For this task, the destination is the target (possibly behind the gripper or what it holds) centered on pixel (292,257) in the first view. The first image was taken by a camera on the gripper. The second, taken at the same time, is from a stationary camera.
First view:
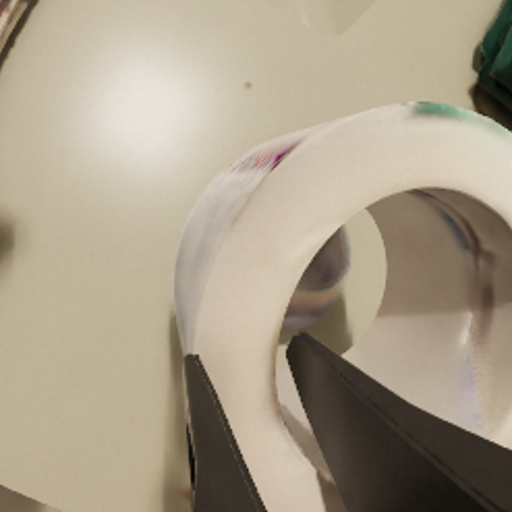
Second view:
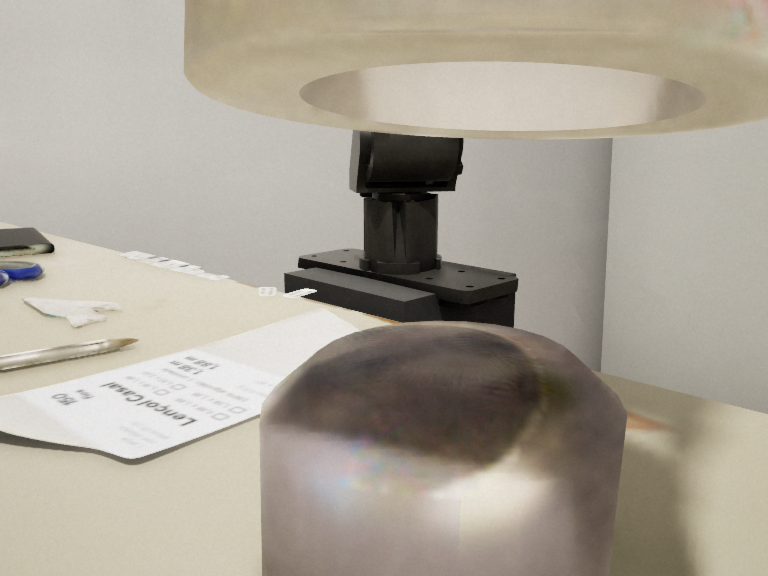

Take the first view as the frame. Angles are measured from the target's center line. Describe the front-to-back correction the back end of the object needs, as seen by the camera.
Leaning toward the camera
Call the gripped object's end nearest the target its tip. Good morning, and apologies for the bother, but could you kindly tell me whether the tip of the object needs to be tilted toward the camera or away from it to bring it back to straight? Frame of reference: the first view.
Away
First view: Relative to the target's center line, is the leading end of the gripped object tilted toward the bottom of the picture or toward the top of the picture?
up
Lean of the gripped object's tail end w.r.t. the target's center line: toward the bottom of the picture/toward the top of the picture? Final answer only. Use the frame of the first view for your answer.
down
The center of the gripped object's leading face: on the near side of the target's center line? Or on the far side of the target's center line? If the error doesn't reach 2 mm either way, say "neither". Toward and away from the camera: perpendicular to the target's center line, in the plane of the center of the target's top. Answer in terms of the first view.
near side
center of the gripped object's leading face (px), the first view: (306, 279)
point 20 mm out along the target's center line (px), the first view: (303, 258)
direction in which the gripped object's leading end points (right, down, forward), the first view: [-0.38, -0.09, 0.92]
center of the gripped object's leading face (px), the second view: (497, 106)
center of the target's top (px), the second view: (448, 345)
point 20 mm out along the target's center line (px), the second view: (450, 246)
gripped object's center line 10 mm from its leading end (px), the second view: (500, 52)
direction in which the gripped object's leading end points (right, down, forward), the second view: [-0.03, 0.99, 0.10]
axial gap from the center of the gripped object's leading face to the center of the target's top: 47 mm
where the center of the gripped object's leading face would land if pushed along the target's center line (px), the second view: (488, 337)
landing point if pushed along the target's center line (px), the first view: (279, 273)
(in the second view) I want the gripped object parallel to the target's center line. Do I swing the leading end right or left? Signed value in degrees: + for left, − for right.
-1
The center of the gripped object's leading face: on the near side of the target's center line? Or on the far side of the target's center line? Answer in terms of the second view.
far side
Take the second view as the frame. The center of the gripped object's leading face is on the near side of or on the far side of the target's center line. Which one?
far side
